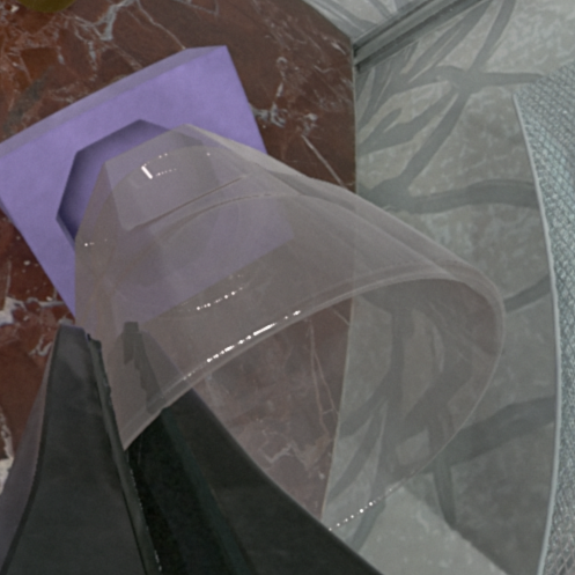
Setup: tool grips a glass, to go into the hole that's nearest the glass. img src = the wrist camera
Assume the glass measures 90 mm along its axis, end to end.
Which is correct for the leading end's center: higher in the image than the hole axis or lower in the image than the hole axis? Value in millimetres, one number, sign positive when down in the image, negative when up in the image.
-10.5

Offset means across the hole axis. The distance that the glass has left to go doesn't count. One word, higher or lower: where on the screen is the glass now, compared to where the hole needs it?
higher

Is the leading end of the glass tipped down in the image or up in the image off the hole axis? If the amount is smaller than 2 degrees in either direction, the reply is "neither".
Up

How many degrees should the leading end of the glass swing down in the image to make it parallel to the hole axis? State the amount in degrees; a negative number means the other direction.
+9

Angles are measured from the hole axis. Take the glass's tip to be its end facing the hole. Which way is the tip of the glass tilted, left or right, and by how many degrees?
Right, 2 degrees

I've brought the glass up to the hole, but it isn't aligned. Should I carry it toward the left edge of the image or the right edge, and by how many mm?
The right edge, 2.6 mm

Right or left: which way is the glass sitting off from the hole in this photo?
left

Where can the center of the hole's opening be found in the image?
(143, 207)

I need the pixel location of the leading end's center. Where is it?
(180, 224)

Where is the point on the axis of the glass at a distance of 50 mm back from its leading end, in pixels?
(243, 326)

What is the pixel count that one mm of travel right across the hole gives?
2.3

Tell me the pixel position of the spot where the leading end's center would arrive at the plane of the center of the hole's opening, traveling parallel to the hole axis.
(137, 183)

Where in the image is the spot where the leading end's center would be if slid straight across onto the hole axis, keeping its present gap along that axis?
(187, 255)

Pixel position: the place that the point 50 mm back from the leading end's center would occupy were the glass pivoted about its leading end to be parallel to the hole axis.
(254, 296)

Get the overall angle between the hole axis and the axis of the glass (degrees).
9 degrees
